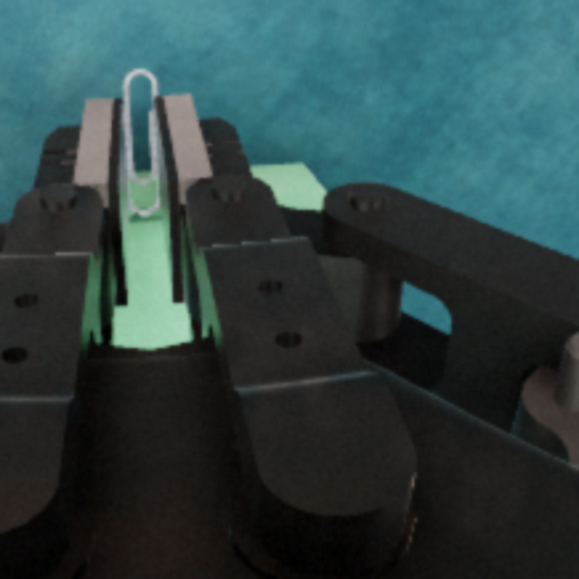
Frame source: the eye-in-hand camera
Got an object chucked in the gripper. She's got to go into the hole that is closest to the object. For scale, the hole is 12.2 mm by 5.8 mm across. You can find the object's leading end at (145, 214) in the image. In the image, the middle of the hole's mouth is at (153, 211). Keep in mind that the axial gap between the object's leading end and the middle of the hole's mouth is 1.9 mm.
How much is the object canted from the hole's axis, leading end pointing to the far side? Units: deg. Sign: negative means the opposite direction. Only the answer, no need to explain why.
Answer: -4
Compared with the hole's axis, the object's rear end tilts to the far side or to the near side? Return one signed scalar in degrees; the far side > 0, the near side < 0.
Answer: 4
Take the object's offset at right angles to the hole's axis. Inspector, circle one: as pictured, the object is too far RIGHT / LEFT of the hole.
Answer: Left
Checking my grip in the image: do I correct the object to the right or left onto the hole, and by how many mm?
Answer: Right, 2 mm
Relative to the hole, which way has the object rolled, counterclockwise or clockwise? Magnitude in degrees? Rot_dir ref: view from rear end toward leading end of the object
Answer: Unclear from this view: somewhere between 15° clockwise and 17° counterclockwise. A closer look or another angle would help.
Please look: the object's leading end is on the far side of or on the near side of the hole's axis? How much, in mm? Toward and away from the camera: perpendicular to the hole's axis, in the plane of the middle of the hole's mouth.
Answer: Near side, 8 mm
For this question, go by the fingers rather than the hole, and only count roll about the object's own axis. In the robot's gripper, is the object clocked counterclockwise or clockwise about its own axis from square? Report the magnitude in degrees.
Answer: Hard to tell from this view: probably between 12° clockwise and 21° counterclockwise. I'd look again from closer, or from another side.
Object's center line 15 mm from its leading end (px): (140, 137)
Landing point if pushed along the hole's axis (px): (145, 224)
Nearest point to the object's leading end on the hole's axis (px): (153, 202)
